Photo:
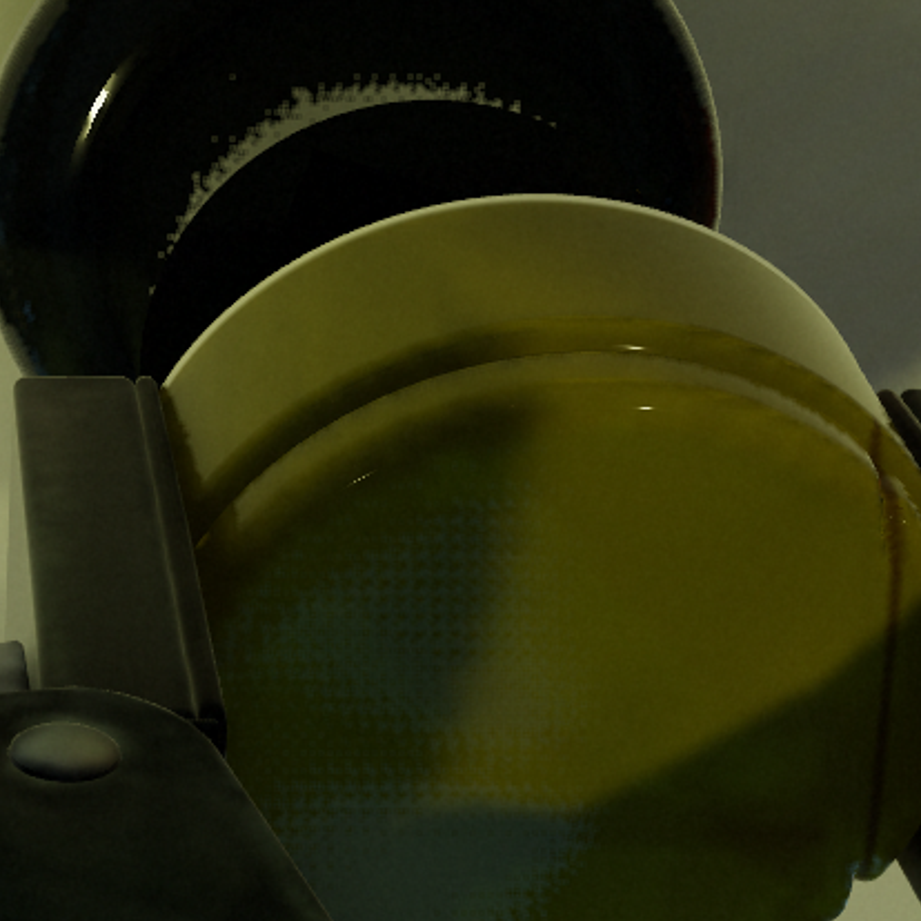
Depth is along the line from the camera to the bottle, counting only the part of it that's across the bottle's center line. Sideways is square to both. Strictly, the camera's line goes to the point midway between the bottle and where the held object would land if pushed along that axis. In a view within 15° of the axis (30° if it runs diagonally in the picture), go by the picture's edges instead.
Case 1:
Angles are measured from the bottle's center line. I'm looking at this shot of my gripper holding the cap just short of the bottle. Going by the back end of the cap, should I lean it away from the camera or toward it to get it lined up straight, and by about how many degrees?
Toward the camera, 10°
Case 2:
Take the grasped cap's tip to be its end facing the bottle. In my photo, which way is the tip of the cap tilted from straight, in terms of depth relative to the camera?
Toward the camera
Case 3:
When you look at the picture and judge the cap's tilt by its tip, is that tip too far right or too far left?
The tip is too far right.
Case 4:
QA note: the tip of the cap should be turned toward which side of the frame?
Left
